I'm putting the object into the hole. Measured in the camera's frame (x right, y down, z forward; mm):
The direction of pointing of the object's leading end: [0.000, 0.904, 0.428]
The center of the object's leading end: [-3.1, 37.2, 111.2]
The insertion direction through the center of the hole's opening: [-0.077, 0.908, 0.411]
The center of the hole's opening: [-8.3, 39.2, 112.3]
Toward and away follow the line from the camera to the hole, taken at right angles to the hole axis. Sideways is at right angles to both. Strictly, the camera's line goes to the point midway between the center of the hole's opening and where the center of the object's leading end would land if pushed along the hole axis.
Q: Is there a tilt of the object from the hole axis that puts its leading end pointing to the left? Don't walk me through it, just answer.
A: no

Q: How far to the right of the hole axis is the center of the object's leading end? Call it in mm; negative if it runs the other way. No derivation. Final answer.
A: +5

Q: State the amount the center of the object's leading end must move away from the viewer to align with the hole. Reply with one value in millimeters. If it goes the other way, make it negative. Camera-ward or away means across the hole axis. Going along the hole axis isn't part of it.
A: 0

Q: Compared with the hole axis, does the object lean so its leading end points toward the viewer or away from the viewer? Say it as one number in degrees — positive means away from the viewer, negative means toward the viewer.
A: +1
